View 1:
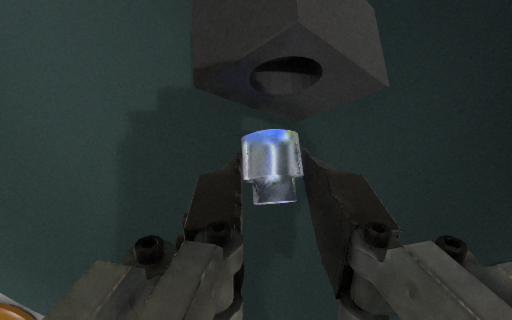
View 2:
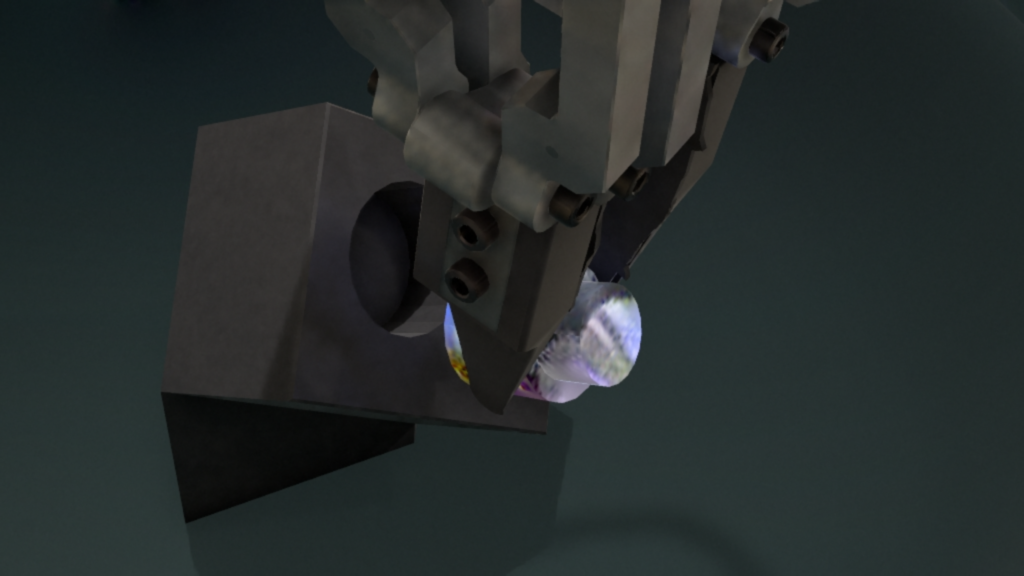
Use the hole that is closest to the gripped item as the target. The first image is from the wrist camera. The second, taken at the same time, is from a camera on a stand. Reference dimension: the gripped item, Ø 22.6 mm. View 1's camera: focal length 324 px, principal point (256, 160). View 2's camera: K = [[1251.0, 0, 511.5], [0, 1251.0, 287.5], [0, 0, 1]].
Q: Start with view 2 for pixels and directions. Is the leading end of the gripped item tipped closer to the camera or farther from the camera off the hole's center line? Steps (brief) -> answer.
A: Leading end at (485, 323)
20 mm back along its center line: (580, 332)
If it were straight, that would be at (576, 323)
The difference has a component of 4.2 px farther from the camera
At about 4.16 px/mm, that's 4.2 / 4.16 = 1.0 mm
Its rear end leans asin(1.0 / 20) = 3° that way, so its leading end points closer to the camera
So: Closer

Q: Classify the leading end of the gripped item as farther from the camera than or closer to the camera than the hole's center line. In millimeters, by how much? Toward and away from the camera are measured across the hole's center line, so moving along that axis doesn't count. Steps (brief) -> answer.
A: View 2: leading end at (485, 323), hole at (410, 258)
View 1: leading end at (269, 135), hole at (285, 77)
Let g be the gap along the axis, d the offset away from view 2's camera, and s the offset downward in view 2
s ≈ 11.4 mm
In view 2 it looks 11.9 mm out along the axis: 0.67 g + 0.74 d - 0.03 s = 11.9
In view 1 it looks -8.5 mm across the axis (right is positive): 0.73 d - 0.69 s = -8.5
Solving: g = 19.2 mm, d = -0.9 mm
So: 0.9 mm closer
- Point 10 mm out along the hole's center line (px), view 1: (288, 101)
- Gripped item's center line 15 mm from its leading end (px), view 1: (272, 173)
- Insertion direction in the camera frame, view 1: [-0.07, -0.96, 0.26]
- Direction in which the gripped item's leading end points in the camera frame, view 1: [-0.08, -0.98, 0.18]
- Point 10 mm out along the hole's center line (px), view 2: (448, 257)
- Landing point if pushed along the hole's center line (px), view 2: (407, 323)
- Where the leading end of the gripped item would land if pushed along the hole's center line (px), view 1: (265, 89)
